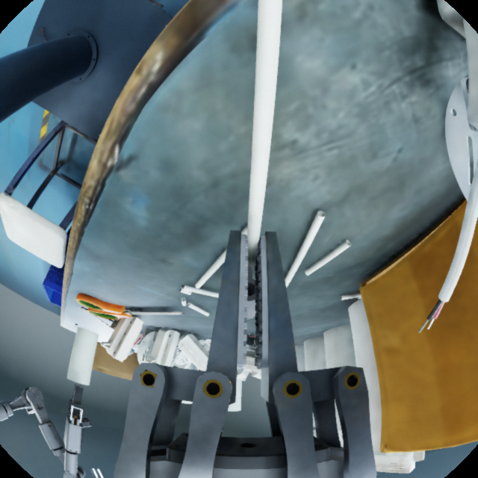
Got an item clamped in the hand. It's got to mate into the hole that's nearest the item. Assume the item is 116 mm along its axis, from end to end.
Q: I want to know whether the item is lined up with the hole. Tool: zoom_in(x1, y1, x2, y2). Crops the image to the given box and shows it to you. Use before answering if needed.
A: zoom_in(190, 200, 310, 320)
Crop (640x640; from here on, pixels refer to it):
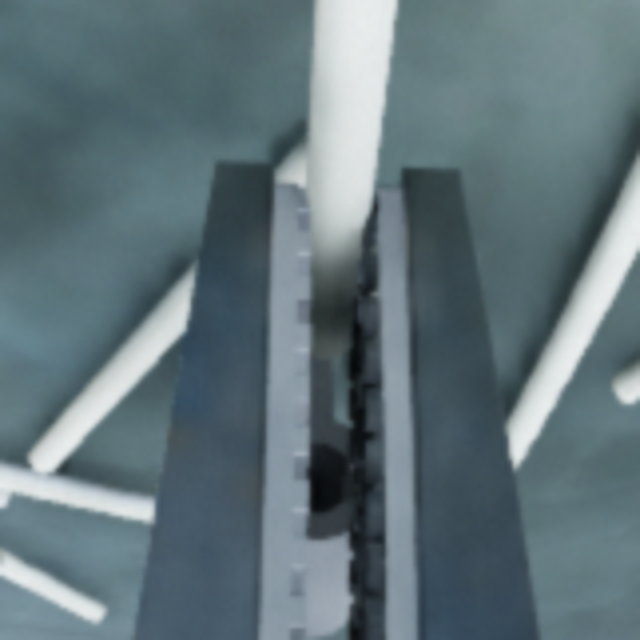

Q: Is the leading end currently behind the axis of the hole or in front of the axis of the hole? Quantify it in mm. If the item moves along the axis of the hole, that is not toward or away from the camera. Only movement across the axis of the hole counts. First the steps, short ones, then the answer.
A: Leading end at [324, 335], hole at [313, 477]
Gap along the axis ≈ 39.2 mm
Pushed straight in, it lands at [313, 503]
Its miss has a component of 26.2 px toward the viewer
Scale that way ≈ 7.34 px/mm
Offset = 26.2 / 7.34 = 3.6 mm
=> in front, 3.6 mm

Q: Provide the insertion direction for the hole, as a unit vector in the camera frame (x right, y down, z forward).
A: [0.01, 0.62, 0.79]

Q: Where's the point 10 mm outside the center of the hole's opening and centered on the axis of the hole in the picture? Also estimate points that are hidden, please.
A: [315, 441]
